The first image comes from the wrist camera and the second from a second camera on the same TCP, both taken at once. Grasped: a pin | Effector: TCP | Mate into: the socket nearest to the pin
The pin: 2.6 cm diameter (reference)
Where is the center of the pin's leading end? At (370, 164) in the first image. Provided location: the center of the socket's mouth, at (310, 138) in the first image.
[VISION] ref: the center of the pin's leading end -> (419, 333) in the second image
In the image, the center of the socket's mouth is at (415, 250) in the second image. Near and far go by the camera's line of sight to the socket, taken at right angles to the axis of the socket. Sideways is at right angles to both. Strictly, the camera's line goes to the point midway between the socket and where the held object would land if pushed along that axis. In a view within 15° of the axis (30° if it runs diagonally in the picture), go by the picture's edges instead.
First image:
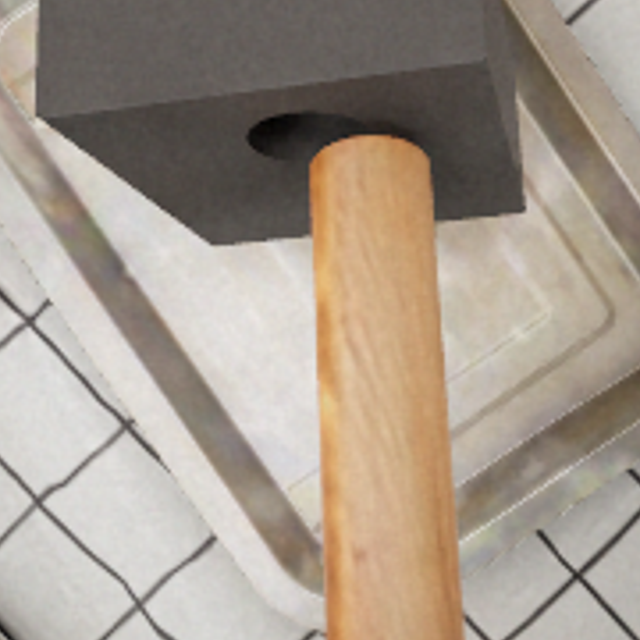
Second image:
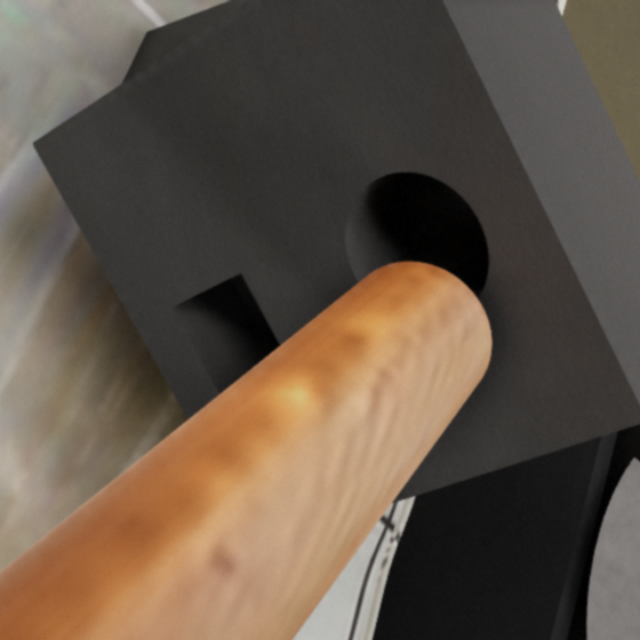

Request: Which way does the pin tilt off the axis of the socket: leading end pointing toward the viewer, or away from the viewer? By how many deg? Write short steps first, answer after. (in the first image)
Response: If it were straight, the pin would be seen about 68° from end-on
It's seen about 60° from end-on
Its rear end leans 68 - 60 = 8° toward the viewer, so its leading end points away from the viewer
Final answer: 8 degrees away

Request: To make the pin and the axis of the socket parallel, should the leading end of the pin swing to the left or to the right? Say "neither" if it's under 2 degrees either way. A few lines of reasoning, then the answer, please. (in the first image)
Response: Leading end at (370, 164)
50 mm back along its center line: (381, 382)
If it were straight, that would be at (381, 391)
The difference has a component of 0.1 px to the right
At about 4.91 px/mm, that's 0.1 / 4.91 = 0.0 mm
Its rear end leans asin(0.0 / 50) = 0° that way
Final answer: neither

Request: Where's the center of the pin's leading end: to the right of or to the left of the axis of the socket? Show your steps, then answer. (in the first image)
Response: Leading end at (370, 164), socket at (310, 138)
Gap along the axis ≈ 6.6 mm
Pushed straight in, it lands at (368, 136)
Its miss has a component of 58.6 px to the right
Scale that way ≈ 4.59 px/mm
Offset = 58.6 / 4.59 = 12.8 mm
Final answer: right
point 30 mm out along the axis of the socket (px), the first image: (314, 270)
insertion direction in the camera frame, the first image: [-0.06, -0.98, 0.21]
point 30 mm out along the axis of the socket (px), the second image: (323, 309)
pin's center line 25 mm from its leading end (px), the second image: (365, 390)
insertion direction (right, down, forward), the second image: [0.37, -0.35, 0.86]
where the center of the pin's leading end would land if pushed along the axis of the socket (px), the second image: (436, 320)

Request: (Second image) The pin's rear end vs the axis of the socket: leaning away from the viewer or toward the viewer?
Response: toward

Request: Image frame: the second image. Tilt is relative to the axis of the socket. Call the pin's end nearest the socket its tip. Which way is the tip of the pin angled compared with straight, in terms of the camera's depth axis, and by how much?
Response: Away from the camera, 8°
